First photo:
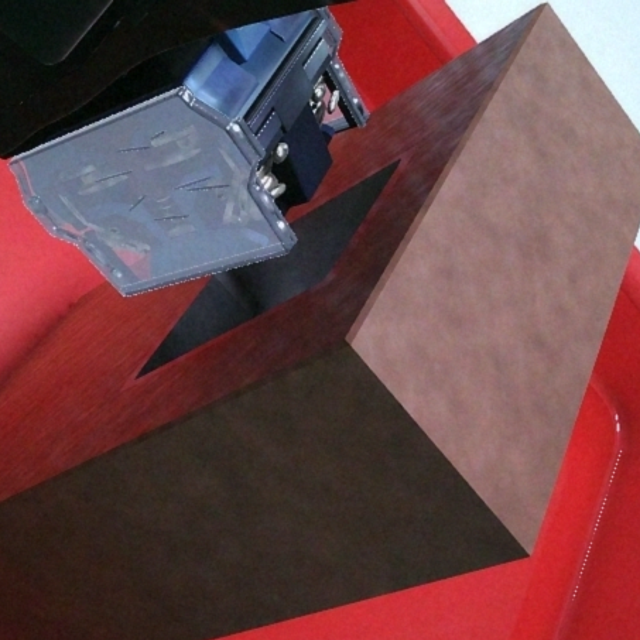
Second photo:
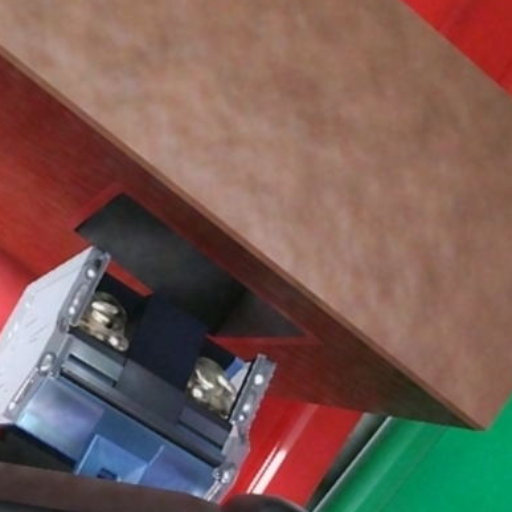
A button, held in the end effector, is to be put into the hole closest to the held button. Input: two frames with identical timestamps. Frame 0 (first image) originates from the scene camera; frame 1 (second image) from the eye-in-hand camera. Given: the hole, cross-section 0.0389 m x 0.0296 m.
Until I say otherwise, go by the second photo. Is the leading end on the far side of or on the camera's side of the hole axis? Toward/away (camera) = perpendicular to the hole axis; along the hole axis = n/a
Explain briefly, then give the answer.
The second photo: leading end at (142, 321), hole at (175, 276)
The first photo: leading end at (247, 207), hole at (265, 270)
Let g be the gap along the axis, d the offset away from the second photo's camera, and s the offset to the right in the second photo
s ≈ -0.1 mm
In the second photo it looks 7.6 mm out along the axis: 0.98 g + 0.21 d = 7.6
In the first photo it looks 3.6 mm across the axis (right is positive): -0.85 d - 0.53 s = 3.6
Solving: g = 8.6 mm, d = -4.2 mm
So: Camera's side
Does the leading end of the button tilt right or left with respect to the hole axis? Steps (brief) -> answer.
Leading end at (142, 321)
20 mm back along its center line: (75, 448)
If it were straight, that would be at (57, 438)
The difference has a component of 19.9 px right
At about 7.38 px/mm, that's 19.9 / 7.38 = 2.7 mm
Its tail end leans asin(2.7 / 20) = 8° that way, so its leading end points left
So: Left
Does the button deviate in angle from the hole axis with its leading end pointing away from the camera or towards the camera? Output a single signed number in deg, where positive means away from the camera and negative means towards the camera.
9
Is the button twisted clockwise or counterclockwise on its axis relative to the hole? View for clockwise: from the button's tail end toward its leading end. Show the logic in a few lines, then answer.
Across its leading end, its midline runs from (57, 266) to (222, 372)
Matched to the hole, that would run from (55, 268) to (226, 371)
So it's rolled about 4° clockwise
So: Clockwise
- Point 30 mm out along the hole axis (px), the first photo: (118, 99)
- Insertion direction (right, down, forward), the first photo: [0.63, 0.72, 0.29]
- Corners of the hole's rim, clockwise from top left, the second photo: (71, 229), (122, 190), (310, 337), (212, 338)
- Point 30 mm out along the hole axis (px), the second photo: (53, 447)
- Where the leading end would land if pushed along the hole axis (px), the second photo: (178, 270)
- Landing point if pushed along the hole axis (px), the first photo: (288, 256)
